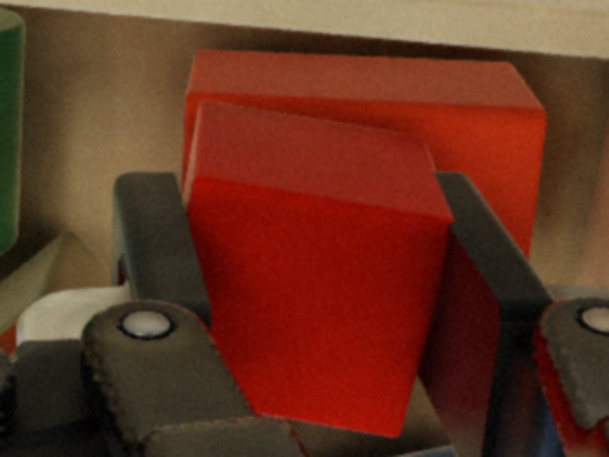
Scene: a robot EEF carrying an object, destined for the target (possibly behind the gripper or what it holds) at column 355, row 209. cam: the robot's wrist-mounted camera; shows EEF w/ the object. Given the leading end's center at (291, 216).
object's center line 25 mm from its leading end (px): (298, 298)
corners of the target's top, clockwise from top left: (183, 95), (550, 113), (523, 320), (175, 297)
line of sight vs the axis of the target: 20 deg
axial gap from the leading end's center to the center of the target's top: 1.6 mm
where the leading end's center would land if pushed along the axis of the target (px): (290, 212)
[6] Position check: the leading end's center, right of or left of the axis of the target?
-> left
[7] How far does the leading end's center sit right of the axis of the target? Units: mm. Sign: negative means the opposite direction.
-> -8.6
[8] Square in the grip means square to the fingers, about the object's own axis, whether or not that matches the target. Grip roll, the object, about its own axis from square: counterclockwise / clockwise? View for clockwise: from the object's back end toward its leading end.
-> clockwise
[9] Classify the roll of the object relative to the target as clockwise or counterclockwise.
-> clockwise
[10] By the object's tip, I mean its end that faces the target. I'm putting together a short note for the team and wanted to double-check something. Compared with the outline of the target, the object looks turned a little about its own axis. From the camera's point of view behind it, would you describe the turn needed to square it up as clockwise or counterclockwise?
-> Counterclockwise
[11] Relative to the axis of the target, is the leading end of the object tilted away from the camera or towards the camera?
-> towards
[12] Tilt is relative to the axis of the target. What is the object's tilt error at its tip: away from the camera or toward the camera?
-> The tip is off by 3° toward the camera.
